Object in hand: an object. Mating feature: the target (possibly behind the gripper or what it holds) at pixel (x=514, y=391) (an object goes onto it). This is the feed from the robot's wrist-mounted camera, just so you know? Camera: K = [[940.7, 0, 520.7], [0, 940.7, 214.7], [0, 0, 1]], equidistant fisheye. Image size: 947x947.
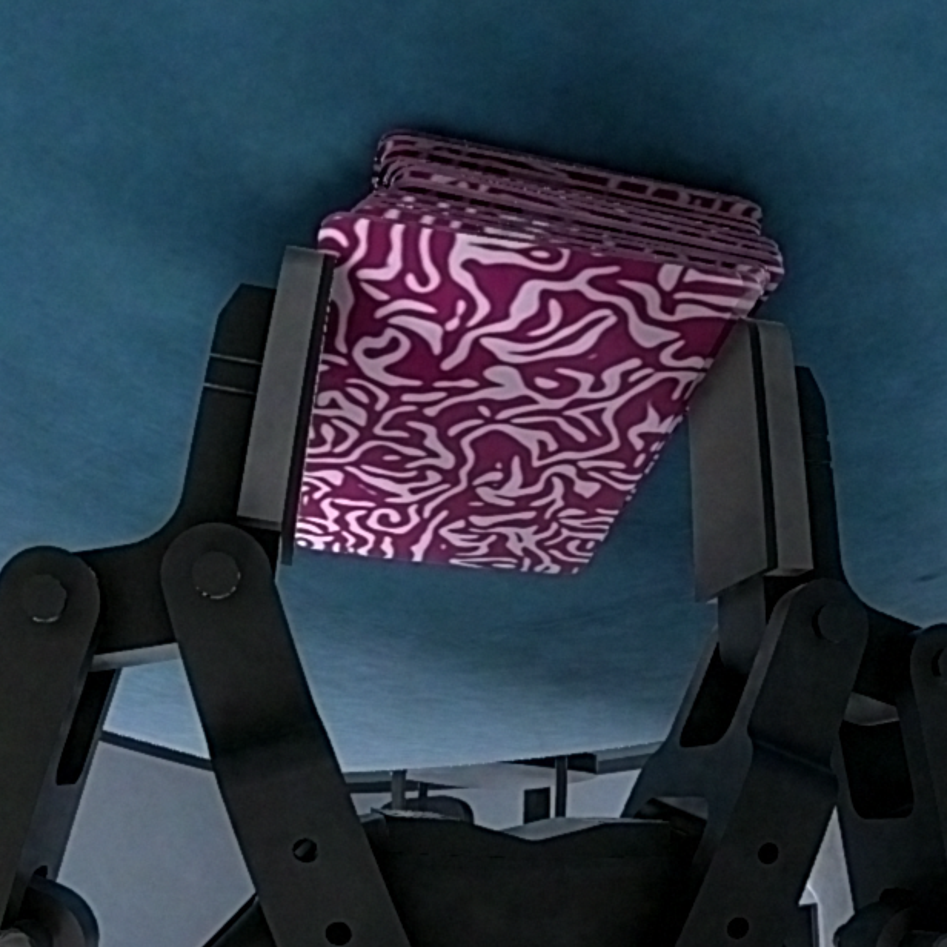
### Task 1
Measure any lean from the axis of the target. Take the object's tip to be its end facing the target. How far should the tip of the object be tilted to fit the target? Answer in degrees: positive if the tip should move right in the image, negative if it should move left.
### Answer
+2°
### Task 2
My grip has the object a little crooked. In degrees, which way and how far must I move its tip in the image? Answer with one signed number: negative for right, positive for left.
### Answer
-2°
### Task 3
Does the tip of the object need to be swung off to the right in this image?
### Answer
Yes.
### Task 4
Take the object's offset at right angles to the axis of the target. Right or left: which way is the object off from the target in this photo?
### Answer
It's off to the left.
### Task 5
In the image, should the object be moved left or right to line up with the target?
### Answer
Right
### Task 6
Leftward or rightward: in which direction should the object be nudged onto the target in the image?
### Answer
Rightward
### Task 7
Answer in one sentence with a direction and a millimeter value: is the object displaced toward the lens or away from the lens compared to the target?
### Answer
It is displaced 1.2 mm toward the lens.
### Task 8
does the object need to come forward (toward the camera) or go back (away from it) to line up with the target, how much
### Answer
back, 1.2 mm
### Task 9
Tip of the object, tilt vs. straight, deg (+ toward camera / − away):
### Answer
-6°
